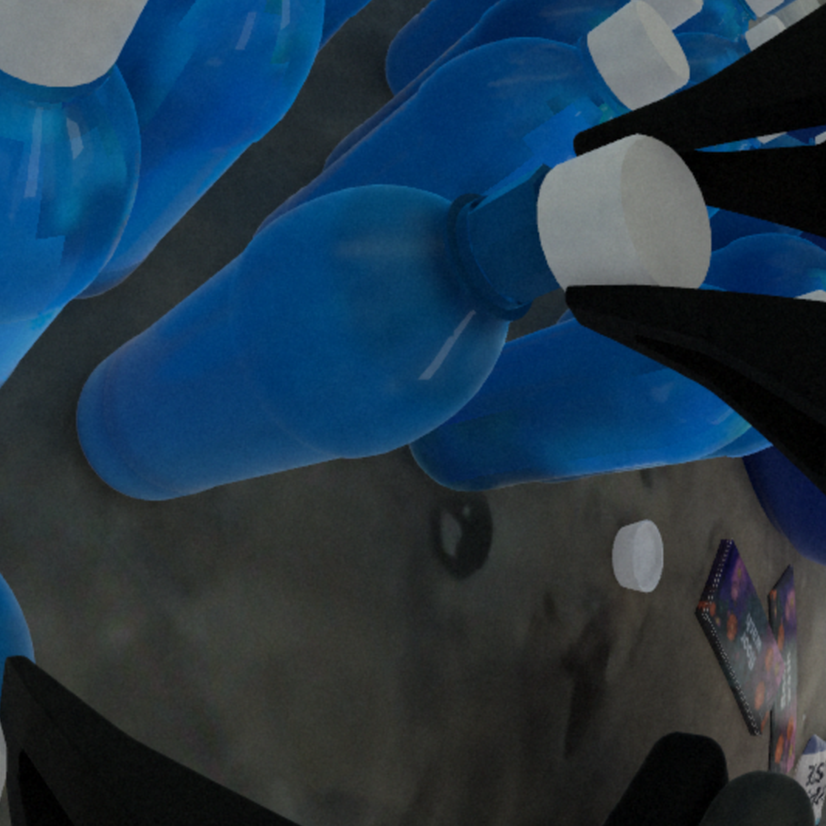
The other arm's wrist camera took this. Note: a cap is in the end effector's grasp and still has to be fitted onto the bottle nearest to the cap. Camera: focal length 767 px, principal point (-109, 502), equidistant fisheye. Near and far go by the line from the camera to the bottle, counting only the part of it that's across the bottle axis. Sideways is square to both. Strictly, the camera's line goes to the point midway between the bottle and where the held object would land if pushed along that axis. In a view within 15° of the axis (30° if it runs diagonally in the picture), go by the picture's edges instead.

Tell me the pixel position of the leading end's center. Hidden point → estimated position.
(589, 235)

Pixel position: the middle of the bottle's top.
(566, 218)

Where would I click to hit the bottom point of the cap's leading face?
(614, 308)

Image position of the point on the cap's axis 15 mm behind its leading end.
(637, 223)

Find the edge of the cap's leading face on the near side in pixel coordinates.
(544, 255)

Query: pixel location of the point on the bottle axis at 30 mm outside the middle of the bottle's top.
(668, 166)

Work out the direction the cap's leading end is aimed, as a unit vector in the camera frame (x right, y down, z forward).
[0.13, -0.12, 0.98]

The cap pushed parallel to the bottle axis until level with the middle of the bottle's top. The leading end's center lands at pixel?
(566, 246)

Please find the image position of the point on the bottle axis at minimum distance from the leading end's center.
(588, 207)

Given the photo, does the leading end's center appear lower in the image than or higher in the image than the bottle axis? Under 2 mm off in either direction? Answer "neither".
lower

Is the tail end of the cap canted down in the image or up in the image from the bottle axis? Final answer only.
down

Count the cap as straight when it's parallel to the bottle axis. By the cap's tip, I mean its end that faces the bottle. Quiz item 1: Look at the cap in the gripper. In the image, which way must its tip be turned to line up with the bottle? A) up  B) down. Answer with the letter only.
B

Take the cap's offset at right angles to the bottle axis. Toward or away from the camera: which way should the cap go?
Away from the camera

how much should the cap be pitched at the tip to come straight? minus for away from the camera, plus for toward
+14°

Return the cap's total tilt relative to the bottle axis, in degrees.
16
